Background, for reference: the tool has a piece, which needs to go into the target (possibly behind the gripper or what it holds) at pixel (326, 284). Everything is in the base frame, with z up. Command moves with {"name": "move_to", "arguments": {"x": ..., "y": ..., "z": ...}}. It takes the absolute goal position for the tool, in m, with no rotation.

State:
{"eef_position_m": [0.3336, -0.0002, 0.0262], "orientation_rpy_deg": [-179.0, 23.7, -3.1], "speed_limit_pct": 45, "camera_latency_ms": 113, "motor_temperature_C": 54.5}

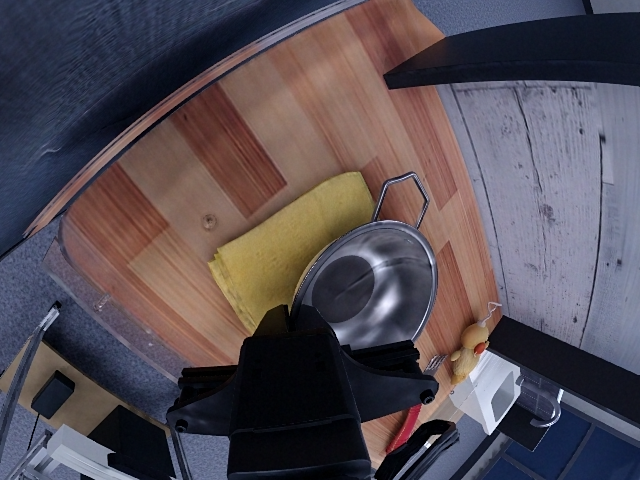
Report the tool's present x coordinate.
0.3336
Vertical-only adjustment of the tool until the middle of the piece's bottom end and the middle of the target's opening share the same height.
{"name": "move_to", "arguments": {"x": 0.3336, "y": -0.0002, "z": 0.0207}}
